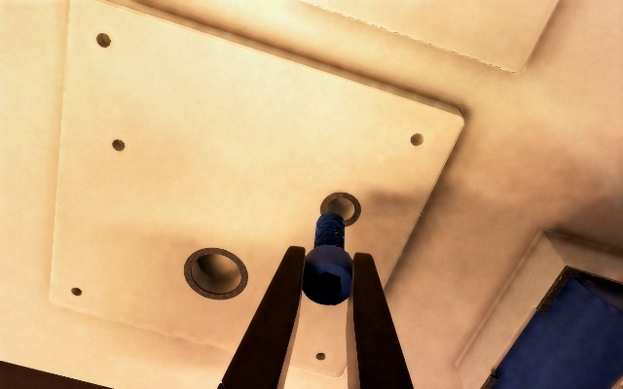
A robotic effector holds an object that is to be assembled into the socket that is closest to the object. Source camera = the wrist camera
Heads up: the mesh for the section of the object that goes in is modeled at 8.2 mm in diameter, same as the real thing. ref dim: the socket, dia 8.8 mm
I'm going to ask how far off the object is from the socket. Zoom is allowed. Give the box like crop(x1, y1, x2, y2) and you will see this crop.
crop(260, 150, 390, 280)
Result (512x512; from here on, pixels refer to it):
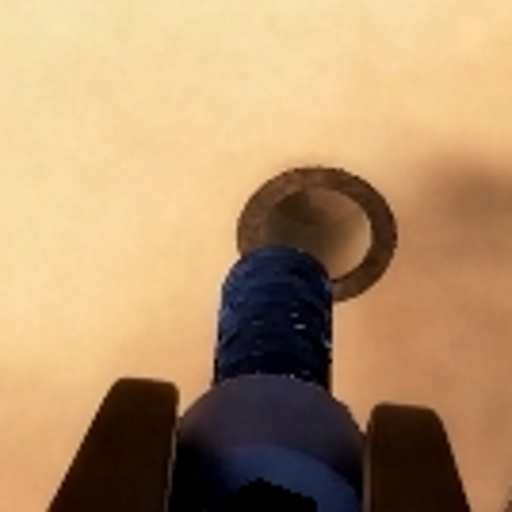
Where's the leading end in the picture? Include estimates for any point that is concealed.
(277,293)
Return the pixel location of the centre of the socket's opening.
(316,237)
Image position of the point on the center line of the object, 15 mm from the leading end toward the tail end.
(271,412)
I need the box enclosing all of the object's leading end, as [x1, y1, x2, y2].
[222, 245, 332, 339]
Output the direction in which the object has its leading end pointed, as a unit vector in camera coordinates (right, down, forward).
[0.06, -0.47, 0.88]
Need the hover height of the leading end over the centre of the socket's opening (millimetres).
11.9
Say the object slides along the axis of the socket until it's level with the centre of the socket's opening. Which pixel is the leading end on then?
(279,214)
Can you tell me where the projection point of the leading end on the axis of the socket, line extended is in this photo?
(316,317)
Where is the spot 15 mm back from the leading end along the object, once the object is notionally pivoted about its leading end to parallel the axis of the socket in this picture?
(274,410)
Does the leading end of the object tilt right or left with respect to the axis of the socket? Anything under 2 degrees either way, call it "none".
none
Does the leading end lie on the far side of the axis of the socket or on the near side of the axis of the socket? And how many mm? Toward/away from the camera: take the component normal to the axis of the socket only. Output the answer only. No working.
2.0 mm to the near side
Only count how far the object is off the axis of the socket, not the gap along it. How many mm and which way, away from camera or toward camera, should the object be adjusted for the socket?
2.0 mm away from the camera.
